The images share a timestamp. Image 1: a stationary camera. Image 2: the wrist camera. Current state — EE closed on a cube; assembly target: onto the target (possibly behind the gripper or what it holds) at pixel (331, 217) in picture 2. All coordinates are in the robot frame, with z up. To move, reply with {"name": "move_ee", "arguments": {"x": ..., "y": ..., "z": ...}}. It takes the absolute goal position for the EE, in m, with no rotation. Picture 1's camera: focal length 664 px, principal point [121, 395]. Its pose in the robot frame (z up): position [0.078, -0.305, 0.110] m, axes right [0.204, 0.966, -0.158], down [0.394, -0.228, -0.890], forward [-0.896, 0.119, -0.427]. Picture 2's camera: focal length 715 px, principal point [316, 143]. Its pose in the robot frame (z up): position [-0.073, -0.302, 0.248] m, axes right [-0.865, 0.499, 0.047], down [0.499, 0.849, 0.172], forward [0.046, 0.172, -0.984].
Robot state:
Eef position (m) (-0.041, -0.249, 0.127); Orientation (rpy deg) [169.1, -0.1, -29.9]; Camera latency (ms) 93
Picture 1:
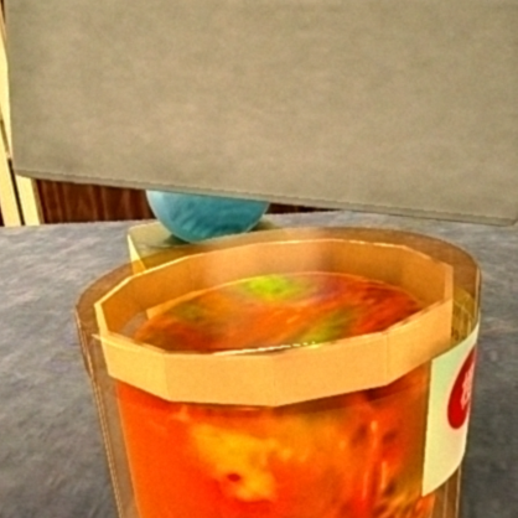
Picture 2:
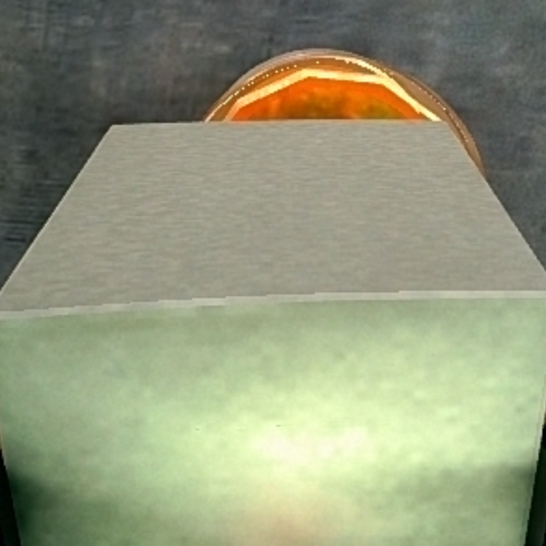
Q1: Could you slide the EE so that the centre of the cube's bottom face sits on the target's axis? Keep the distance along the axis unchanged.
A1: {"name": "move_ee", "arguments": {"x": -0.054, "y": -0.246, "z": 0.127}}

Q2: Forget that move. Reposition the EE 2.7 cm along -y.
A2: {"name": "move_ee", "arguments": {"x": -0.041, "y": -0.276, "z": 0.127}}
